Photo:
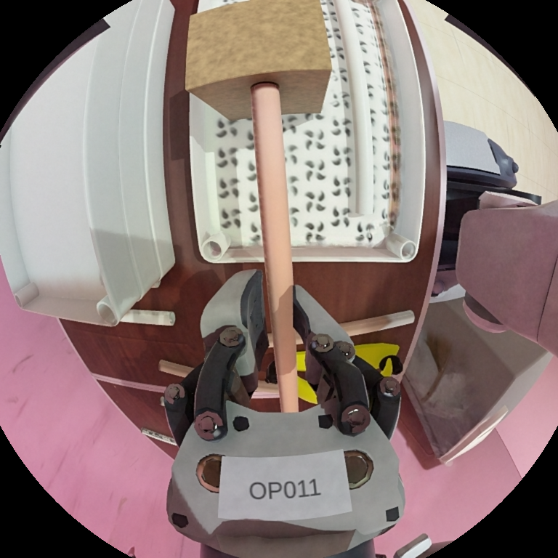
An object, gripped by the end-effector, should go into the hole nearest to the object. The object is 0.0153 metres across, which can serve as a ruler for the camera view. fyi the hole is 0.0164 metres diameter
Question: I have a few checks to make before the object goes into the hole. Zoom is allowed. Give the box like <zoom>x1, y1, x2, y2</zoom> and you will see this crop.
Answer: <zoom>200, 60, 320, 180</zoom>
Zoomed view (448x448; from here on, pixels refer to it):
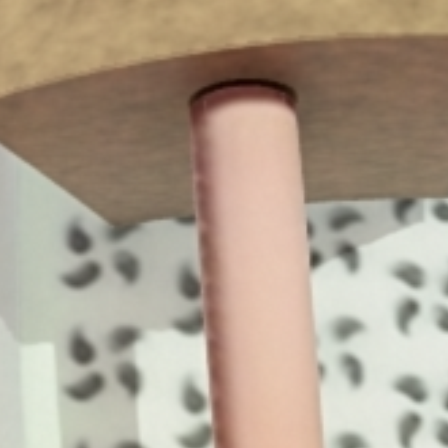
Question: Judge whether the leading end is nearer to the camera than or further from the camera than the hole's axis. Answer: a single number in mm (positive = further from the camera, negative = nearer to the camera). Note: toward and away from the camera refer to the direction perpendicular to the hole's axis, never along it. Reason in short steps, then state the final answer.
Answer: Leading end at (241, 110), hole at (242, 101)
Gap along the axis ≈ 2.9 mm
Pushed straight in, it lands at (241, 94)
Its miss has a component of 6.8 px nearer to the camera
Scale that way ≈ 2.65 px/mm
Offset = 6.8 / 2.65 = 2.6 mm
So: -2.6
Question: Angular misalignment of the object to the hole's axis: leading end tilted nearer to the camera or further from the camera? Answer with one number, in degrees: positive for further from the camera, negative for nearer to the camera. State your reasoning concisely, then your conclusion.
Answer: If it were straight, the object would be seen about 65° from end-on
It's seen about 61° from end-on
Its tail end leans 65 - 61 = 4° nearer to the camera, so its leading end points further from the camera
So: 4
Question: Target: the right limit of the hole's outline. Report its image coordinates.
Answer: (298, 98)
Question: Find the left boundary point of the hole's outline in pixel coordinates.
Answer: (187, 105)
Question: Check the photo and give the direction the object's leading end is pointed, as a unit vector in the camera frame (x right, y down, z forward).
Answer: [-0.07, -0.93, -0.36]
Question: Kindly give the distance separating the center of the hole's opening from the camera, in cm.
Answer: 13.7 cm
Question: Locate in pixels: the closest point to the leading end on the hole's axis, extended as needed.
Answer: (243, 116)
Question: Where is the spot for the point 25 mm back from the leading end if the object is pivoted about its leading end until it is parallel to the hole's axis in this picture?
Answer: (250, 258)
